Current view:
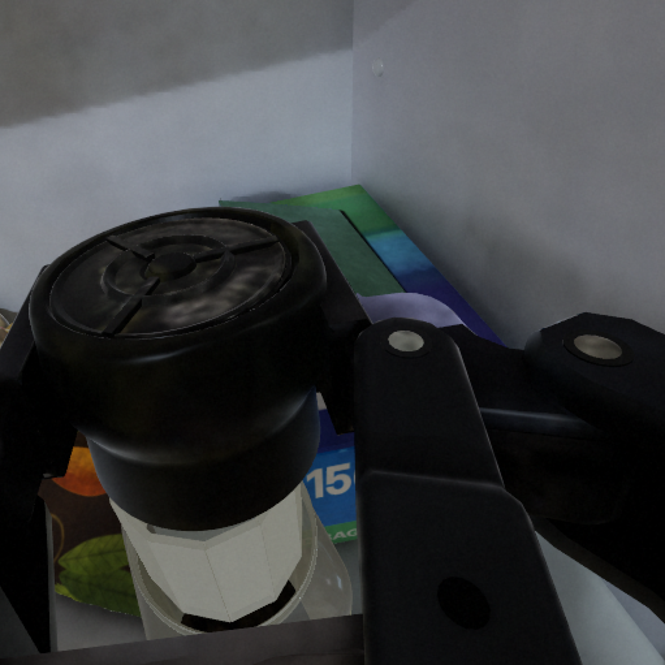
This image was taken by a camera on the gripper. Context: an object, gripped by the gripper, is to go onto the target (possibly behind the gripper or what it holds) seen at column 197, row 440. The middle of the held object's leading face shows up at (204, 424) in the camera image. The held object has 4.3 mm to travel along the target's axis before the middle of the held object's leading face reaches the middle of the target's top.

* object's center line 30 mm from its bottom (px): (177, 304)
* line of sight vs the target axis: 32.8 degrees
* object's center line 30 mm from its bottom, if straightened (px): (176, 323)
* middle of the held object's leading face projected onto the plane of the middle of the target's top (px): (207, 436)

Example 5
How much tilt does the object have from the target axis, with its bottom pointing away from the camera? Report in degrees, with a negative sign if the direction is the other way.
-10.3

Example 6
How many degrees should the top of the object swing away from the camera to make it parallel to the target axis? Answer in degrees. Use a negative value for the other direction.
-10.3
